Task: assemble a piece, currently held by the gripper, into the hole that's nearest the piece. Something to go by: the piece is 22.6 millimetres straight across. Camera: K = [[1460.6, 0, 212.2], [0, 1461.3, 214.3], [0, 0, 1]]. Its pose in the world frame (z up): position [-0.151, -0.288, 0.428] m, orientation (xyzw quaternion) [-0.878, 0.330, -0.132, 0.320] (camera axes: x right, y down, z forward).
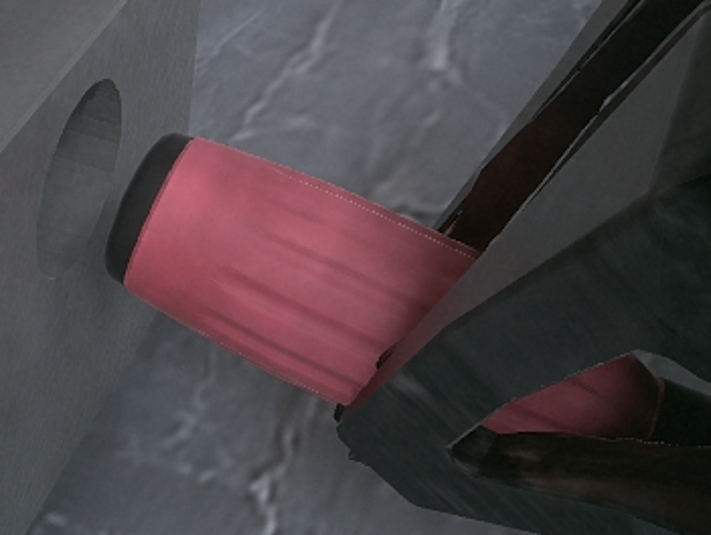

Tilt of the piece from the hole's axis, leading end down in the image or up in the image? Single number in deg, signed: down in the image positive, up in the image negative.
-8.3
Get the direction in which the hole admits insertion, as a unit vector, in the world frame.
[-0.47, 0.89, 0.00]
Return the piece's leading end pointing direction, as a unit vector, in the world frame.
[-0.43, 0.88, 0.20]
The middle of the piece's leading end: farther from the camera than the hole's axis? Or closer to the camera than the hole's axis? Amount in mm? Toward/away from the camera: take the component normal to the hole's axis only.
0.2 mm farther
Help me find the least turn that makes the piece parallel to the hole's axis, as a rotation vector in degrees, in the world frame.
[-10, -5, 1]
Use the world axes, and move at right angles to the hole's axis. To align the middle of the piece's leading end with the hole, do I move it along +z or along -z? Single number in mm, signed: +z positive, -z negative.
0.4
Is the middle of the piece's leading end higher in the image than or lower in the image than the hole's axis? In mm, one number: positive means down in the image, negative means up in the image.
0.3
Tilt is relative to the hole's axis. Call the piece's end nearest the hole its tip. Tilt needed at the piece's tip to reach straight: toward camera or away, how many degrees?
Away, 8.2°
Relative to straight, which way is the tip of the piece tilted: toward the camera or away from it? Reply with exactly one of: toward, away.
toward
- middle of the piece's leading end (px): (127, 196)
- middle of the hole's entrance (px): (81, 179)
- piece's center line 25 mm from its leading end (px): (324, 288)
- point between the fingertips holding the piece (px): (419, 368)
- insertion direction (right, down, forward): [-0.94, -0.28, 0.21]
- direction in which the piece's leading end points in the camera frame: [-0.90, -0.42, 0.07]
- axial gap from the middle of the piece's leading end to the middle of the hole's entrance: 5.9 mm
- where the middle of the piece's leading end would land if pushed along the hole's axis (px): (80, 182)
